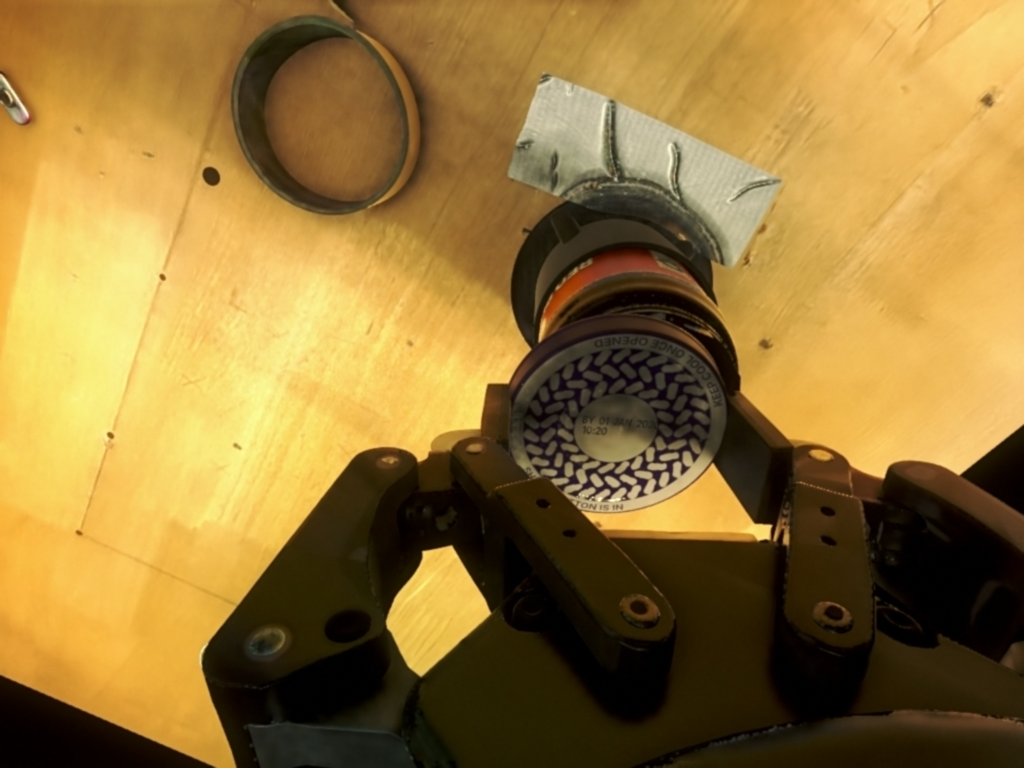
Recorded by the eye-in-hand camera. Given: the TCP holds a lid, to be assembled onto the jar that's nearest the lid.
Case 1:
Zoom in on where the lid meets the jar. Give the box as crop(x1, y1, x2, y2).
crop(360, 210, 840, 690)
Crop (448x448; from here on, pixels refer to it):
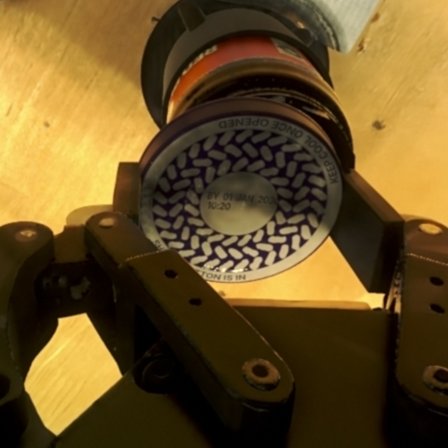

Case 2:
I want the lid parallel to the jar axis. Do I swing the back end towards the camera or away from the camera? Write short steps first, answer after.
If it were straight, the lid would be seen about 29° from end-on
It's seen about 35° from end-on
Its back end leans 35 - 29 = 6° away from the camera, so its leading end points towards the camera
Answer: towards

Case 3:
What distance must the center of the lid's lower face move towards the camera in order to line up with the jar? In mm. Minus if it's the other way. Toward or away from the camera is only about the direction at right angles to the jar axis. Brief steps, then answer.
Leading end at (234, 190), jar at (265, 185)
Gap along the axis ≈ 7.3 mm
Pushed straight on, it lands at (232, 179)
Its miss has a component of 12.3 px towards the camera
Scale that way ≈ 2.62 px/mm
Offset = 12.3 / 2.62 = 4.7 mm
Answer: -4.7

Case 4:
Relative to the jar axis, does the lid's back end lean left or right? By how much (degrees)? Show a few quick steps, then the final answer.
Leading end at (234, 190)
10 mm back along its center line: (239, 208)
If it were straight, that would be at (237, 205)
The difference has a component of 1.6 px right
At about 3.3 px/mm, that's 1.6 / 3.3 = 0.5 mm
Its back end leans asin(0.5 / 10) = 3° that way, so its leading end points left
Answer: 3° right

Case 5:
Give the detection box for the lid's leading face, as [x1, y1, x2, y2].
[133, 96, 337, 266]

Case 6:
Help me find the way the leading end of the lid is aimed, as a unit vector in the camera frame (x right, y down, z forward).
[0.01, -0.51, 0.86]

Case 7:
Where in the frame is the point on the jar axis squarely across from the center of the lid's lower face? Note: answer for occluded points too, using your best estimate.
(268, 195)

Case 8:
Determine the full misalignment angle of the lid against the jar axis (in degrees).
7
